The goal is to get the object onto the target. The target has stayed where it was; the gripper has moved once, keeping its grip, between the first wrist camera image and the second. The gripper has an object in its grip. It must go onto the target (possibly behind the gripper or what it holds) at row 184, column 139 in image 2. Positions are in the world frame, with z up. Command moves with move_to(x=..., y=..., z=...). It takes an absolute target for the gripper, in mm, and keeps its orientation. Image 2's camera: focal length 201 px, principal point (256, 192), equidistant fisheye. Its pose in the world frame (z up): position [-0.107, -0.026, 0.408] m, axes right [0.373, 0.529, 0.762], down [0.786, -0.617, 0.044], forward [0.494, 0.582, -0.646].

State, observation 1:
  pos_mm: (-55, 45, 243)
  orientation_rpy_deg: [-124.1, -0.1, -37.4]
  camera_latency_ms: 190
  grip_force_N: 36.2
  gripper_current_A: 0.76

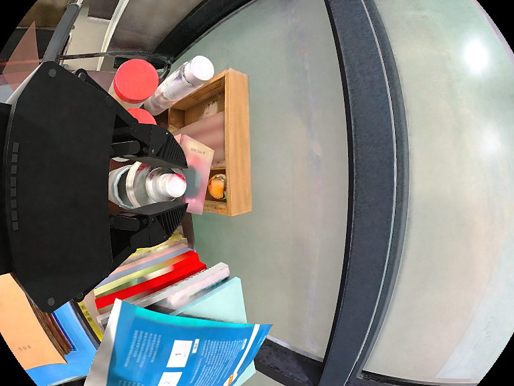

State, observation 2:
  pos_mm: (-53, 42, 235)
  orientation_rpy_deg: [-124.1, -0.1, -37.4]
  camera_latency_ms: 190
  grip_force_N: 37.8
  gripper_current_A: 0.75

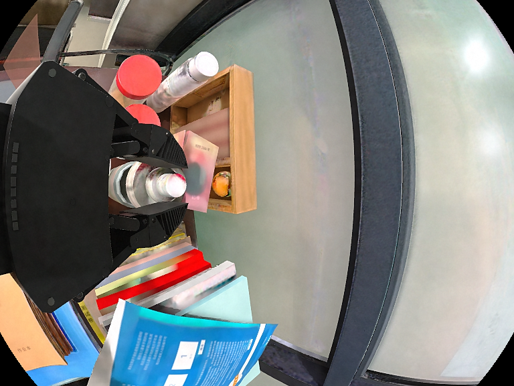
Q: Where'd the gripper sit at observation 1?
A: (-55, 45, 243)
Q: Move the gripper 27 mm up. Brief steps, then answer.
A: Now at (-53, 42, 235)
Move by (0, 0, 27)
x: -53 + 0 = -53
y: 42 + 0 = 42
z: 235 + 27 = 262
Answer: move_to(x=-53, y=42, z=262)
